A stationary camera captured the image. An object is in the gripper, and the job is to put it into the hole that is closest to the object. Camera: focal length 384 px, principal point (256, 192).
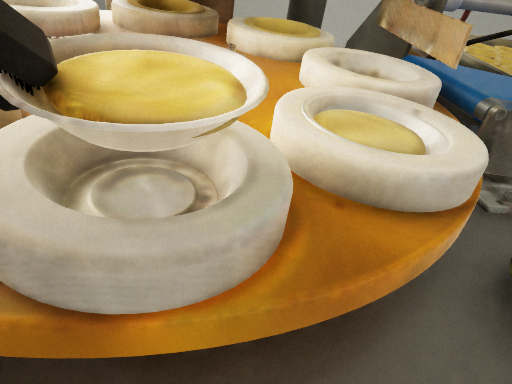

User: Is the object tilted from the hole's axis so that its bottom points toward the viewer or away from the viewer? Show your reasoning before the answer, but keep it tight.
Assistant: Bottom at (145, 114)
10 mm back along its center line: (143, 84)
If it were straight, that would be at (145, 83)
The difference has a component of 0.4 px toward the viewer
At about 1.14 px/mm, that's 0.4 / 1.14 = 0.4 mm
Its top leans asin(0.4 / 10) = 2° that way, so its bottom points away from the viewer
Final answer: Away

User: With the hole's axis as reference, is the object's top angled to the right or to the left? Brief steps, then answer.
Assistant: Bottom at (145, 114)
10 mm back along its center line: (143, 84)
If it were straight, that would be at (145, 83)
The difference has a component of 1.6 px to the left
At about 3.44 px/mm, that's 1.6 / 3.44 = 0.5 mm
Its top leans asin(0.5 / 10) = 3° that way, so its bottom points to the right
Final answer: Left

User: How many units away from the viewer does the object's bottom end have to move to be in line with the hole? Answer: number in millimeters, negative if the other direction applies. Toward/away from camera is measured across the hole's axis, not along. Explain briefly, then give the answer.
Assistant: Bottom at (145, 114), hole at (143, 154)
Gap along the axis ≈ 15.3 mm
Pushed straight in, it lands at (146, 156)
Its miss has a component of 1.5 px toward the viewer
Scale that way ≈ 1.45 px/mm
Offset = 1.5 / 1.45 = 1.0 mm
Final answer: 1.0
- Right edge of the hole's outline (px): (243, 156)
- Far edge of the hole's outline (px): (142, 112)
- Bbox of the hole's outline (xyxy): [24, 113, 244, 218]
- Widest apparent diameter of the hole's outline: 220 px
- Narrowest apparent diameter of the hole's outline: 105 px
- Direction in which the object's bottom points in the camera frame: [-0.11, 0.80, 0.59]
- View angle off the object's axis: 64 degrees
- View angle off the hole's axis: 61 degrees
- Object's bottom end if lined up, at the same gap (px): (142, 113)
